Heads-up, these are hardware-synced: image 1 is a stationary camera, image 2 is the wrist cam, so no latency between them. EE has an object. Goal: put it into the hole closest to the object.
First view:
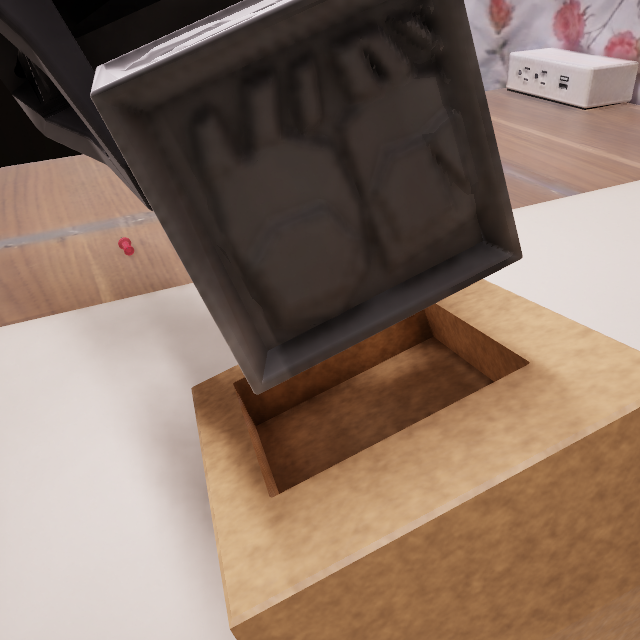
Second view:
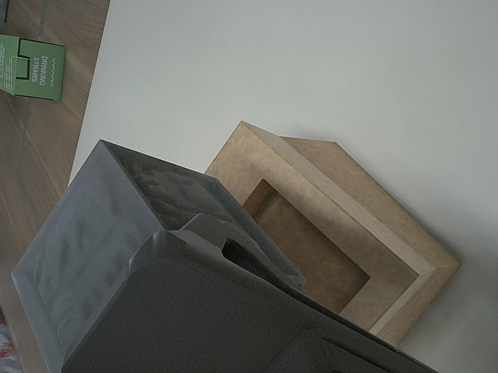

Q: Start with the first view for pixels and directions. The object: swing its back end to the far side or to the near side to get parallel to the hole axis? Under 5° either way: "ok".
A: far side
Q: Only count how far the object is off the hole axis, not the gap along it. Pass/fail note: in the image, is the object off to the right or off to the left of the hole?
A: Off to the right
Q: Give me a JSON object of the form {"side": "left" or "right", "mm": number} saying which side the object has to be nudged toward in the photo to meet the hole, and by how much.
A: {"side": "left", "mm": 5.7}
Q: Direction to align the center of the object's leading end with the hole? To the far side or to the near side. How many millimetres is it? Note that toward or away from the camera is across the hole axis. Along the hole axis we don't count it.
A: far side, 6.1 mm
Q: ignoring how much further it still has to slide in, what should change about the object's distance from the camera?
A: make it farther
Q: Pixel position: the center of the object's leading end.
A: [343, 273]
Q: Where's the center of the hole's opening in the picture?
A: [358, 374]
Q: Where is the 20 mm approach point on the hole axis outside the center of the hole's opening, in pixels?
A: [326, 301]
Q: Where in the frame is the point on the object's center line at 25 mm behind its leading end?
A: [299, 165]
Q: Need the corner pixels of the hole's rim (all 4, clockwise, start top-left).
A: [232, 383], [417, 291], [531, 362], [270, 498]
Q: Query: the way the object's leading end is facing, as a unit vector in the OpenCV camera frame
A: [0.35, 0.79, 0.50]
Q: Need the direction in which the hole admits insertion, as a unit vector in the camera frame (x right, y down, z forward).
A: [0.38, 0.85, 0.37]
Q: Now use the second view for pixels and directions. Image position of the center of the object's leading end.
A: [213, 280]
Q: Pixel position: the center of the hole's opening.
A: [268, 279]
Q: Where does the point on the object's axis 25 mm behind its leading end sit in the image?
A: [163, 277]
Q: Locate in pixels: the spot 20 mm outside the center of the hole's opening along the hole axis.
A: [243, 283]
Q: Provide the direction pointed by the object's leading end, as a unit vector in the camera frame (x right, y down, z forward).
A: [0.57, 0.20, 0.80]
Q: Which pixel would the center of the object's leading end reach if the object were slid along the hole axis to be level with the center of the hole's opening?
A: [250, 275]
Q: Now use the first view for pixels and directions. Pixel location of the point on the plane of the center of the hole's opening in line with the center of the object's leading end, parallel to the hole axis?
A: [385, 376]
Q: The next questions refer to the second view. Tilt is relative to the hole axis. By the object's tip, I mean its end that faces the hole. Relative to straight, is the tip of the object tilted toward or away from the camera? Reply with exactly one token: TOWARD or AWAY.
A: TOWARD
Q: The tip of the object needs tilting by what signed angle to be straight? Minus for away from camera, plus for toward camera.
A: -4°
